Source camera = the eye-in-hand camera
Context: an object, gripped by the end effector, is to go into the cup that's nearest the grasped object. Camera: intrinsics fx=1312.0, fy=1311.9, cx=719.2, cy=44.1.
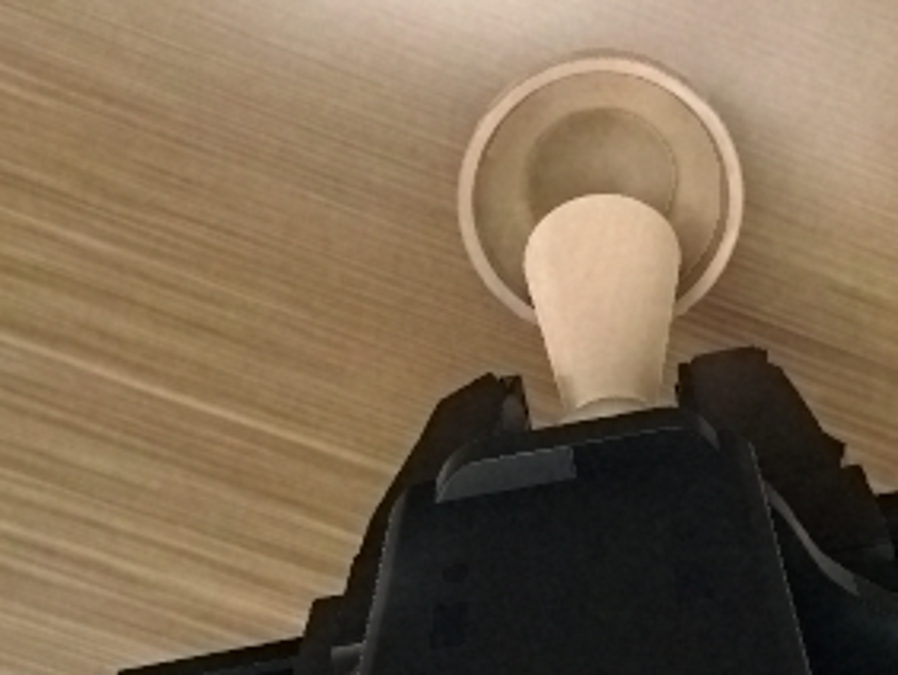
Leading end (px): (602, 260)
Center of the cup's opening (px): (601, 199)
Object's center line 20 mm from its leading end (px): (607, 336)
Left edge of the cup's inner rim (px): (472, 200)
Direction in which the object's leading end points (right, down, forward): [-0.11, -0.41, 0.90]
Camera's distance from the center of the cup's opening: 22.0 cm
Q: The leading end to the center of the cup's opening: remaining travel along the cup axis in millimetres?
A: Unclear when looking along the axis: roughly 0 to 14 mm. A look from the side would help.
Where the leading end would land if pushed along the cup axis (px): (602, 252)
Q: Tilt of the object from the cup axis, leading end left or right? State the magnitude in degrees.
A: 1° left
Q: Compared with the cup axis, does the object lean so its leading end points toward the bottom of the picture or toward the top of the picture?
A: Up
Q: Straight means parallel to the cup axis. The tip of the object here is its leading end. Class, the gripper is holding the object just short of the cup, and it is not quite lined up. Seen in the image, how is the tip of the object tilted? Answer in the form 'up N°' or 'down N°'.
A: up 23°
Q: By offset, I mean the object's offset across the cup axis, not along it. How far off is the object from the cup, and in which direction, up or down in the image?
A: 9 mm down
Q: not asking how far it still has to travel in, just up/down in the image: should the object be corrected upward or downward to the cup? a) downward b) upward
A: b
